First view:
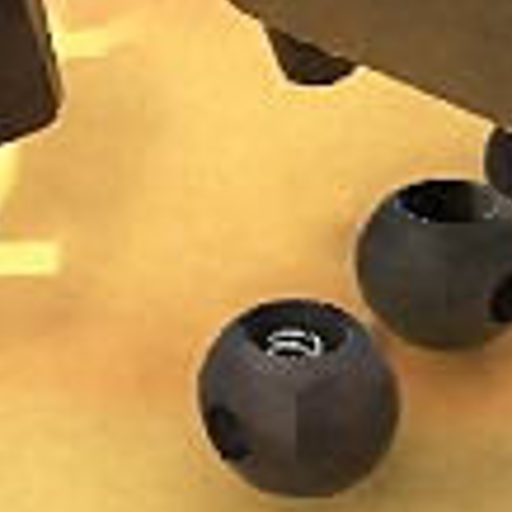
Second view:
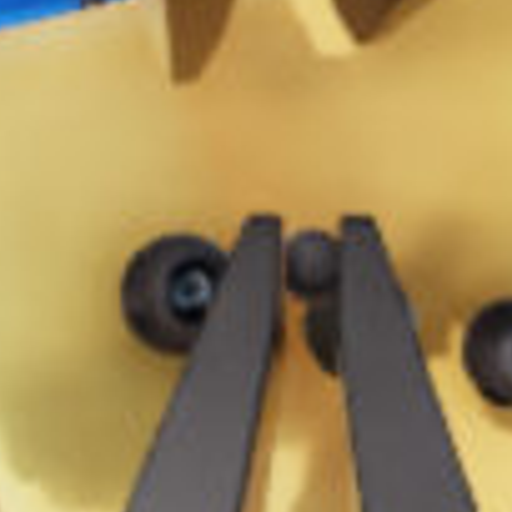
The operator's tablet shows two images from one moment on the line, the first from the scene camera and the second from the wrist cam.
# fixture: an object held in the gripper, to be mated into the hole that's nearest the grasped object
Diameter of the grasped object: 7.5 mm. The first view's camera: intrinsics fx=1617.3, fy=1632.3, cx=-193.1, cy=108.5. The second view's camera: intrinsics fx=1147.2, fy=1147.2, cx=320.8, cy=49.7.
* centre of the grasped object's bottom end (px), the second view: x=315, y=278
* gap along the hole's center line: 22 mm
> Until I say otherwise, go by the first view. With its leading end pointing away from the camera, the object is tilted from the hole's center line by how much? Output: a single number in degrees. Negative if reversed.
21.1
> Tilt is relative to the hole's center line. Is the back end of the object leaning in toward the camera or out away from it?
toward
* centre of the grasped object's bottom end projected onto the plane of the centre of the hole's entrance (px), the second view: x=253, y=288
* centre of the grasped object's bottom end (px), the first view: x=324, y=58
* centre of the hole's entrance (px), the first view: x=296, y=327
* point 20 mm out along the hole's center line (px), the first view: x=291, y=122
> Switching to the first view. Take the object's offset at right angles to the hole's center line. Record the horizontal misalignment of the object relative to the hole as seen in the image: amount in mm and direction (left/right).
3 mm right
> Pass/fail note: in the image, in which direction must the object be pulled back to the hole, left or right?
Left
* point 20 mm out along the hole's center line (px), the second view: x=245, y=281
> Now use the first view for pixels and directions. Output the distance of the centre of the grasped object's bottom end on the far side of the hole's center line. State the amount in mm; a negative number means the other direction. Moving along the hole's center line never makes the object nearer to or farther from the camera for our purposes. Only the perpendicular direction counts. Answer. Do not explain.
8
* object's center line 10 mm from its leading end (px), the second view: x=313, y=263
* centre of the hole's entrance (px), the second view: x=196, y=290
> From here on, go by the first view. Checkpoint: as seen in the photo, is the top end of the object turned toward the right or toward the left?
left
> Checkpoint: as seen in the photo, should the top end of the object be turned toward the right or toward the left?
right
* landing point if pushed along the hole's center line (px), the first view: x=327, y=283
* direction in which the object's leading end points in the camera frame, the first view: [0.45, 0.68, 0.57]
